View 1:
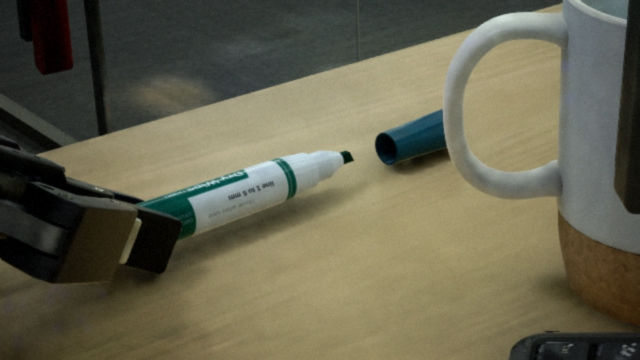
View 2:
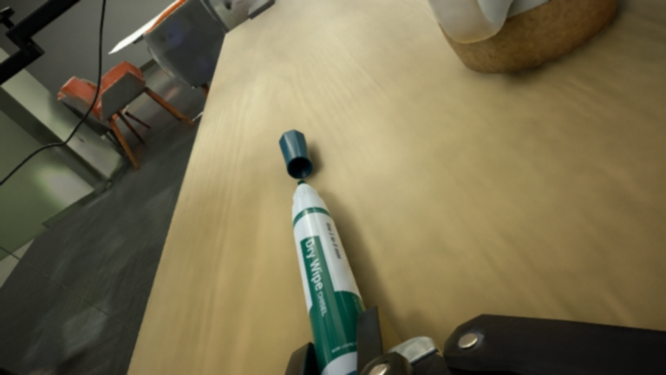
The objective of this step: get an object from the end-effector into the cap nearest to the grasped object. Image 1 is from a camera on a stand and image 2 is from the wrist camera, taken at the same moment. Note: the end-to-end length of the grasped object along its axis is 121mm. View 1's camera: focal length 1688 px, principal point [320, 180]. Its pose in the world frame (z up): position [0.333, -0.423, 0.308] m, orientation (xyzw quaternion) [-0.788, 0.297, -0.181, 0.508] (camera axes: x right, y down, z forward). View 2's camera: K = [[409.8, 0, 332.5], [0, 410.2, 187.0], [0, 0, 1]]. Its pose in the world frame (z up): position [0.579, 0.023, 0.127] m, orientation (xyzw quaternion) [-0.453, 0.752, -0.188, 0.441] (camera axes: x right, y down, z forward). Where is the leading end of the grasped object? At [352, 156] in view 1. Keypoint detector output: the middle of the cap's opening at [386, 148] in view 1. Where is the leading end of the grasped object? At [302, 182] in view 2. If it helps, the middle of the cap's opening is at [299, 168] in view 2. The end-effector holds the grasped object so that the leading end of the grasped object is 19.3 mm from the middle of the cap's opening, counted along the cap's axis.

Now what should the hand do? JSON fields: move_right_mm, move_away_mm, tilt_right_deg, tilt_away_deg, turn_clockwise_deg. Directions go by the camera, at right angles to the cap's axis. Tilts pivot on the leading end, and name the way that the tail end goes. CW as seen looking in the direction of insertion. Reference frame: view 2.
{"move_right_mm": 0.7, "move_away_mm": 1.8, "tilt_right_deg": 0, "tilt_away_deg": 0, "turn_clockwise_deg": 0}
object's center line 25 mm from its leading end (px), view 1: [306, 172]
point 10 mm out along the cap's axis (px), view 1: [368, 155]
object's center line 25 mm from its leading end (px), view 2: [309, 209]
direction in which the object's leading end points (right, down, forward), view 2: [-0.20, -0.50, 0.84]
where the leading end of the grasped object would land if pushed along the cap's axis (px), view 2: [297, 165]
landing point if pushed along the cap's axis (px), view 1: [386, 144]
